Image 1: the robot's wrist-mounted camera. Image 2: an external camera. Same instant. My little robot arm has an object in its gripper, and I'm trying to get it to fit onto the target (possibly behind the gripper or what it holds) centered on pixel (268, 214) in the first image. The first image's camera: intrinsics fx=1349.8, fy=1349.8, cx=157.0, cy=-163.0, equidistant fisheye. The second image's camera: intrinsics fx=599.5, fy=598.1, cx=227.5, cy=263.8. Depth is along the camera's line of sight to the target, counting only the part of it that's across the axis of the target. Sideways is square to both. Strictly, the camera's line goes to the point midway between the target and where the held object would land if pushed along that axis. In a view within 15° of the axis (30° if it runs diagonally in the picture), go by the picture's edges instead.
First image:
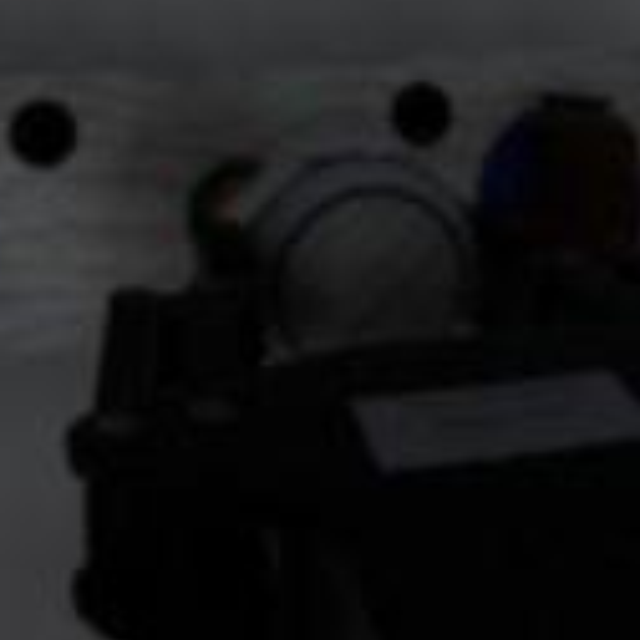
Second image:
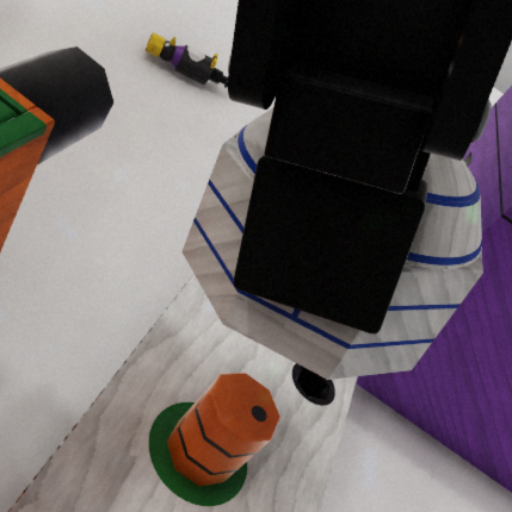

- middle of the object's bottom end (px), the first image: (335, 252)
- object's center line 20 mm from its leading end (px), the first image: (362, 277)
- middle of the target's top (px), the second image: (247, 404)
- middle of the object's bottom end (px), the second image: (304, 286)
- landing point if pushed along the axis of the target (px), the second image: (211, 391)
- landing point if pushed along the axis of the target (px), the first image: (285, 252)
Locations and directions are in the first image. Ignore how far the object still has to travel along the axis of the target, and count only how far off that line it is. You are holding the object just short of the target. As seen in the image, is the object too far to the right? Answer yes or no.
Yes
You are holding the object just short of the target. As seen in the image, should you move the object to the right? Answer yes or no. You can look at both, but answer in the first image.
No
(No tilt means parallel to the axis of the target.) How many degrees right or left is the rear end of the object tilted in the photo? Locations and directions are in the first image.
4.3° left.
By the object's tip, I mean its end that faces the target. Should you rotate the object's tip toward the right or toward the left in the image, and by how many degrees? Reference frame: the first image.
Toward the left, 4.3°
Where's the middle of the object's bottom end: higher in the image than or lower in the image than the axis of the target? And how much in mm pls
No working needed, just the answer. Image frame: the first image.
7 mm lower
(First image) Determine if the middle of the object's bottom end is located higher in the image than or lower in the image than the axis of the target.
lower
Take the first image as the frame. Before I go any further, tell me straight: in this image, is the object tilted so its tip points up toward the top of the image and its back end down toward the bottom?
Yes
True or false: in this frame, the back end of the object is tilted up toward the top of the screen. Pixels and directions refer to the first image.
False
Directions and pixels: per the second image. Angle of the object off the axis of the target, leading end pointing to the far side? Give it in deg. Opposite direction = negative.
-2.8
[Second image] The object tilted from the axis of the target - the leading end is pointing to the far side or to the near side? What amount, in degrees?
2.8° to the near side
